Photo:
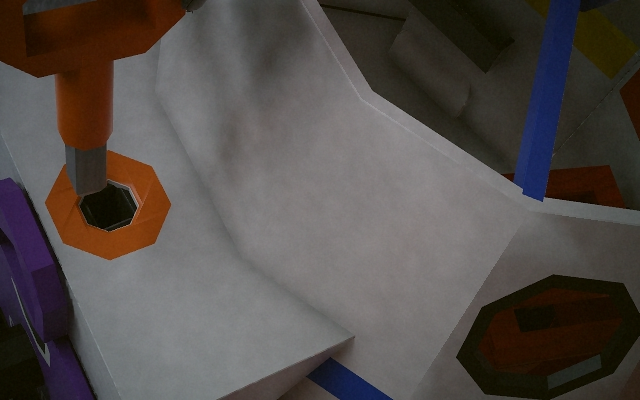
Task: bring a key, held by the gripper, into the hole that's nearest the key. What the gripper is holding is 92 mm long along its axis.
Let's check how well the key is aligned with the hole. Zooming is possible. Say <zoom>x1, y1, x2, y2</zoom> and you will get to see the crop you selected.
<zoom>0, 80, 220, 300</zoom>
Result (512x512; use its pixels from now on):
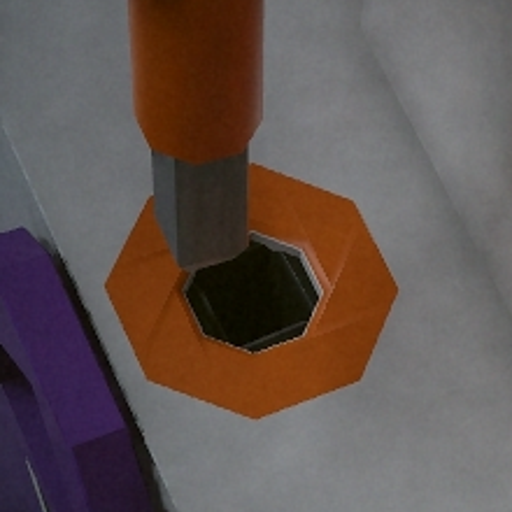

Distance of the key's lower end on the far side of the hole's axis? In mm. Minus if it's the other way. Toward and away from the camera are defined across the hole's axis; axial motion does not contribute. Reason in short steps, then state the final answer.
Lower end at (201, 247), hole at (253, 287)
Gap along the axis ≈ 18.2 mm
Pushed straight in, it lands at (196, 319)
Its miss has a component of 36.6 px nearer to the camera
Scale that way ≈ 7.5 px/mm
Offset = 36.6 / 7.5 = 4.9 mm
Answer: -4.9

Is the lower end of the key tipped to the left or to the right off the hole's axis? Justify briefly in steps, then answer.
Lower end at (201, 247)
30 mm back along its center line: (197, 66)
If it were straight, that would be at (211, 106)
The difference has a component of 17.5 px to the left
At about 10.27 px/mm, that's 17.5 / 10.27 = 1.7 mm
Its back end leans asin(1.7 / 30) = 3° that way, so its lower end points to the right
Answer: right

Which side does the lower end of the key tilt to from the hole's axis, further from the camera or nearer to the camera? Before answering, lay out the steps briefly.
Lower end at (201, 247)
30 mm back along its center line: (197, 66)
If it were straight, that would be at (211, 106)
The difference has a component of 40.1 px further from the camera
At about 8.46 px/mm, that's 40.1 / 8.46 = 4.7 mm
Its back end leans asin(4.7 / 30) = 9° that way, so its lower end points nearer to the camera
Answer: nearer

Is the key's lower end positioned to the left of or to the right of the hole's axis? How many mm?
6.3 mm left

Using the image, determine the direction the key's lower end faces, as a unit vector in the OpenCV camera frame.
[-0.18, 0.60, 0.78]
